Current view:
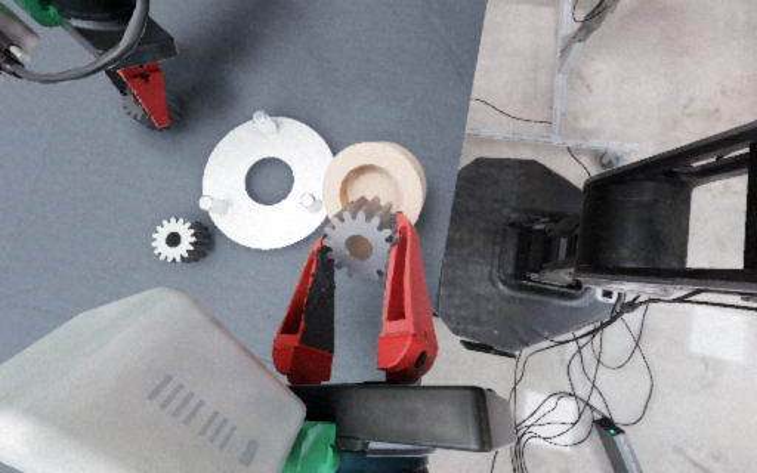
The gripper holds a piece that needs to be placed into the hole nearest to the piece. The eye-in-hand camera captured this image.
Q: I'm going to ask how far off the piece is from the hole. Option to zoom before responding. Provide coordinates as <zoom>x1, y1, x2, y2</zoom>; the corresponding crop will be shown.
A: <zoom>280, 150, 480, 350</zoom>
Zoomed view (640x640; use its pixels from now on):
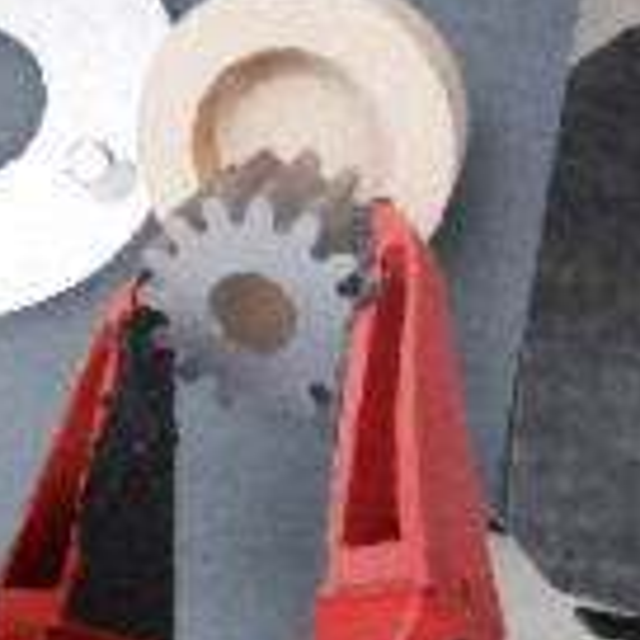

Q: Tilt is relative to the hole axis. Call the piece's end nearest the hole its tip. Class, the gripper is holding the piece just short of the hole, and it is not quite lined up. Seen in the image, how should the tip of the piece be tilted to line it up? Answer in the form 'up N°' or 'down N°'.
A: down 6°

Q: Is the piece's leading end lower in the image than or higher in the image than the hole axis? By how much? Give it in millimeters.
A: lower, 14 mm

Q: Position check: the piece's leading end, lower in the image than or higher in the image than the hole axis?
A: lower

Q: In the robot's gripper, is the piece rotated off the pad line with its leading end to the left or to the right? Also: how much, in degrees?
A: 0°

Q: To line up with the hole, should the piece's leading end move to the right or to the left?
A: left

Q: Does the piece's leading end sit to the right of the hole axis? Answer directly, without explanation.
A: yes

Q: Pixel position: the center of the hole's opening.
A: (287, 153)

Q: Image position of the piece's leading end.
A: (301, 252)

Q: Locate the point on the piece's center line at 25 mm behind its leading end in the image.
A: (253, 312)

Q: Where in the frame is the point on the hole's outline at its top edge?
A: (286, 46)

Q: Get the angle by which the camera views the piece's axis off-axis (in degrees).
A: 30°

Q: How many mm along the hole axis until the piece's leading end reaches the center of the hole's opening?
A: Unclear from this far: roughly 14 to 33 mm. A closer look would settle it.

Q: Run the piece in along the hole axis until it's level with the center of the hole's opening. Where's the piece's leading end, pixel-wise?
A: (329, 217)

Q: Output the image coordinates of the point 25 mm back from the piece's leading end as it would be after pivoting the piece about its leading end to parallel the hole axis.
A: (261, 300)
